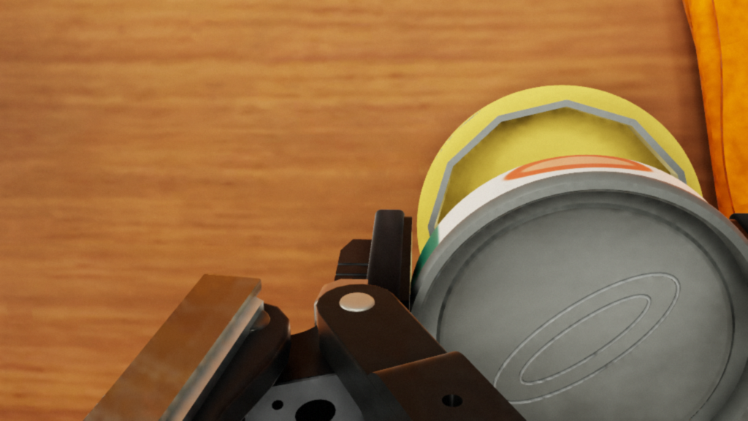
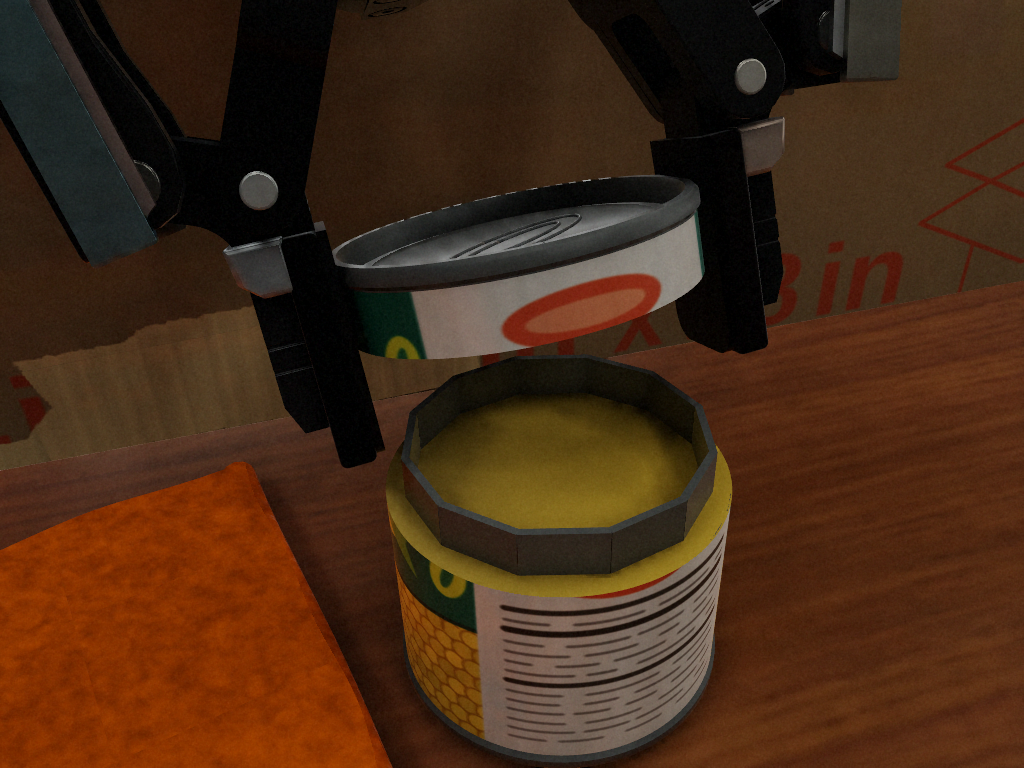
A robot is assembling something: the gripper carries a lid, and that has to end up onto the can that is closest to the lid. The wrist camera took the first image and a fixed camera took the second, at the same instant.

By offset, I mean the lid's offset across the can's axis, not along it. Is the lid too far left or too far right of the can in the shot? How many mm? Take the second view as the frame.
Left, 5.5 mm
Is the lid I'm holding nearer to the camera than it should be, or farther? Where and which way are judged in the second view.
It's farther than it should be.
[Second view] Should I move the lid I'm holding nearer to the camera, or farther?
I should move it nearer.
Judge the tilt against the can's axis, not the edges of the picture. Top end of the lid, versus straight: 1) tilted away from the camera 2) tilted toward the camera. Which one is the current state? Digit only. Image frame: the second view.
1
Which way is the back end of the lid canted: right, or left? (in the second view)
It's canted left.
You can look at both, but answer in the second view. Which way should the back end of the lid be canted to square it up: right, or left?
It should be canted right.
